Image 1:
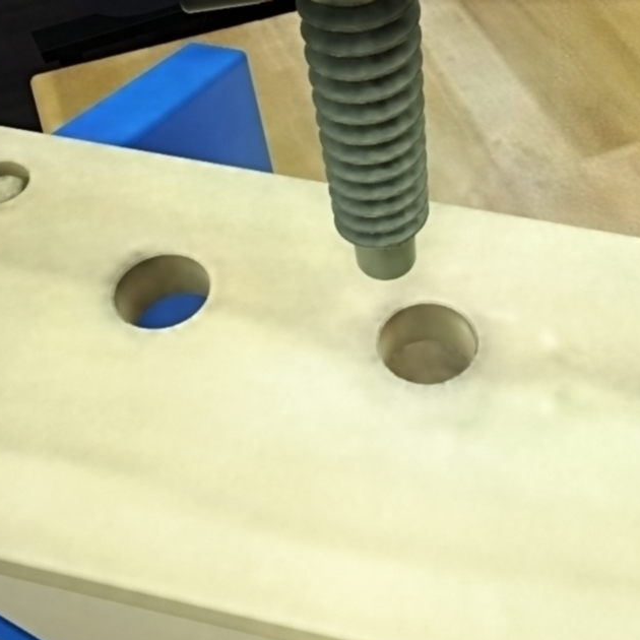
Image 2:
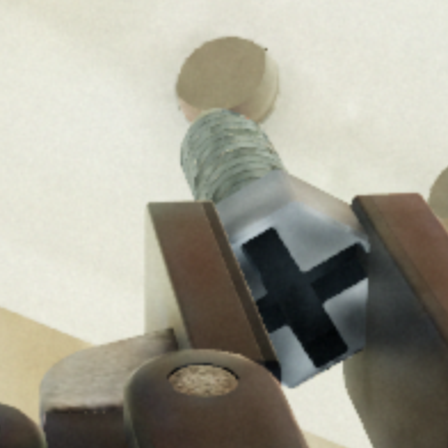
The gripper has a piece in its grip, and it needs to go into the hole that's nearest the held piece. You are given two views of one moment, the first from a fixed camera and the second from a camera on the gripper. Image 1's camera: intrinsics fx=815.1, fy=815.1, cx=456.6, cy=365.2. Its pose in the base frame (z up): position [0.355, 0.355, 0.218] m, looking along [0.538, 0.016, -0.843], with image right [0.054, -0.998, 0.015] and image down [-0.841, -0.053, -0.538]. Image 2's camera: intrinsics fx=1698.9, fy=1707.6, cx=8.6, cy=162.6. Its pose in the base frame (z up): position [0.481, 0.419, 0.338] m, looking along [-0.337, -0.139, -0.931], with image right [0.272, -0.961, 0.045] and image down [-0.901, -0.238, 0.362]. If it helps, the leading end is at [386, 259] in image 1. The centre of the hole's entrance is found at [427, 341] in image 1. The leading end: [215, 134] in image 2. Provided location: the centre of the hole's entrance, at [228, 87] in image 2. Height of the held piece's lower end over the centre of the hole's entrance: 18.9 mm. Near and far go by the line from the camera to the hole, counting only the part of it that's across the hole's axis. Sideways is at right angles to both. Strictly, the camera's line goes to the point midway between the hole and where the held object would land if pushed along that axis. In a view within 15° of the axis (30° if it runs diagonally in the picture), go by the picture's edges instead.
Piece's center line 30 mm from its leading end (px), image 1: [362, 41]
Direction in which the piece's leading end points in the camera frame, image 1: [0.00, 0.57, 0.82]
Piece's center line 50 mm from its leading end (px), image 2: [292, 293]
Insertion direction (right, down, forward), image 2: [-0.04, -0.36, 0.93]
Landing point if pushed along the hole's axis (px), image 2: [193, 86]
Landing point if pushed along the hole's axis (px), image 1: [394, 345]

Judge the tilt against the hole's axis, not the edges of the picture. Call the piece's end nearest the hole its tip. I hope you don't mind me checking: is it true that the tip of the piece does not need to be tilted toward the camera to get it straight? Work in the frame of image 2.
No

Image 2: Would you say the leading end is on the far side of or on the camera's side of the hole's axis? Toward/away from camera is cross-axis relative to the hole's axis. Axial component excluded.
Camera's side

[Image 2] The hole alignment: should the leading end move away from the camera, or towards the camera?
Away

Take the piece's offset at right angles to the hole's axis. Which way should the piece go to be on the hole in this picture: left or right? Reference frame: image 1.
right

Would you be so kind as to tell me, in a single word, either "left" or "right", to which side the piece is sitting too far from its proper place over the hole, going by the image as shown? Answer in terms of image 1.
left
